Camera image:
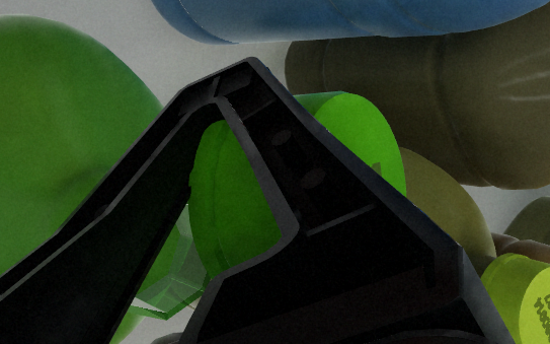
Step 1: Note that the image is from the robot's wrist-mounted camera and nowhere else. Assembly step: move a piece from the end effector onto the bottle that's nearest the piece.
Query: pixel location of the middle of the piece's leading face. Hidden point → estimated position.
(260,199)
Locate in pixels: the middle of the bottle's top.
(163,254)
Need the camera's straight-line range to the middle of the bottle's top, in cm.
15.9 cm
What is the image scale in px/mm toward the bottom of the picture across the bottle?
5.3
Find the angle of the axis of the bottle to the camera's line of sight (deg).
31°
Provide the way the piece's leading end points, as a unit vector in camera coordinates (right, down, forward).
[-0.80, 0.06, 0.60]
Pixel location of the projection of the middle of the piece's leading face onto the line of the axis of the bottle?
(267,293)
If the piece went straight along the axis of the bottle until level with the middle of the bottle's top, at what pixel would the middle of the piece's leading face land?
(156,176)
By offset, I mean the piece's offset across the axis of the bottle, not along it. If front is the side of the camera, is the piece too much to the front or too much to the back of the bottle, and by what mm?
Too much to the front, 6.5 mm.
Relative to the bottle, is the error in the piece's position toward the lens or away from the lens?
Toward the lens
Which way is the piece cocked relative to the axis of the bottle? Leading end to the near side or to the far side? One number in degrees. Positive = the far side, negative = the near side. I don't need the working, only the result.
-13
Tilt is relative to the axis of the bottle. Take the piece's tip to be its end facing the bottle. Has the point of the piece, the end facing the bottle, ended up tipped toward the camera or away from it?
Toward the camera
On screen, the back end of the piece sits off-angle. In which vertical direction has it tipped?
Up
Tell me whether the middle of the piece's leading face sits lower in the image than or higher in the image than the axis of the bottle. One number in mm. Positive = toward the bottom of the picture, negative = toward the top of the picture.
-13.8
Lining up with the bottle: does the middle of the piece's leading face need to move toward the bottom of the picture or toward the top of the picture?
down
